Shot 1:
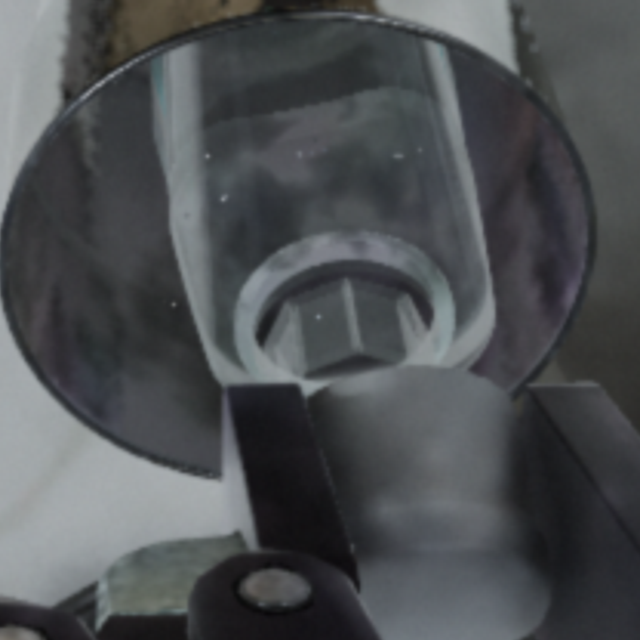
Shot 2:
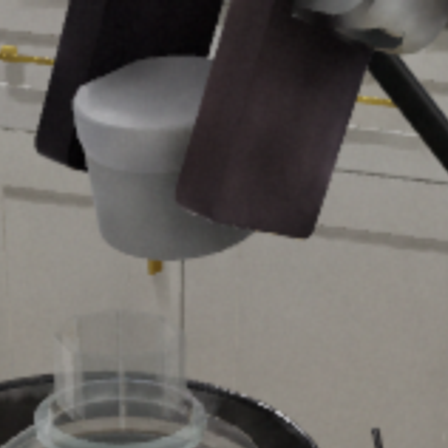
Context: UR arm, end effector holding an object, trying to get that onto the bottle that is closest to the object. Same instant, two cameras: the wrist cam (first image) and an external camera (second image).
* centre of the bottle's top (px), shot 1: [357, 408]
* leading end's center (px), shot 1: [395, 433]
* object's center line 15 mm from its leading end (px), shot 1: [418, 576]
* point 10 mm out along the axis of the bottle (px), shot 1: [368, 477]
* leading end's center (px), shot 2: [182, 218]
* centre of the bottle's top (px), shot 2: [120, 333]
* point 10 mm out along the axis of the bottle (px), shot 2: [119, 265]
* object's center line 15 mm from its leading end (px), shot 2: [166, 118]
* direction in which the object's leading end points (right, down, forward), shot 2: [0.02, 0.76, 0.65]
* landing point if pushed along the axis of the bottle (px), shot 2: [181, 316]
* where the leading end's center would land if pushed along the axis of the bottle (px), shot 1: [377, 331]

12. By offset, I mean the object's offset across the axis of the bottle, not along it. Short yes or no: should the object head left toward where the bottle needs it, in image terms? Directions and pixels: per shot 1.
Yes

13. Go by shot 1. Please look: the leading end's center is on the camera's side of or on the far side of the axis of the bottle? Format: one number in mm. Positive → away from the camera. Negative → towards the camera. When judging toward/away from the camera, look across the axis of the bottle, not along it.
-10.1

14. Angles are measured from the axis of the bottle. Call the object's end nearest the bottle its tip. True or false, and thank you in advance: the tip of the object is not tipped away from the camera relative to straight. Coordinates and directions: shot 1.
True

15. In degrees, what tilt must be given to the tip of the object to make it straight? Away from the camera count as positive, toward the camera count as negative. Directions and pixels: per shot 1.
+14°

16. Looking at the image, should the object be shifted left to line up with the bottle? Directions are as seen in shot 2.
Yes

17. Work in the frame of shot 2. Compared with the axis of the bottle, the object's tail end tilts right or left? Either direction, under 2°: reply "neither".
left
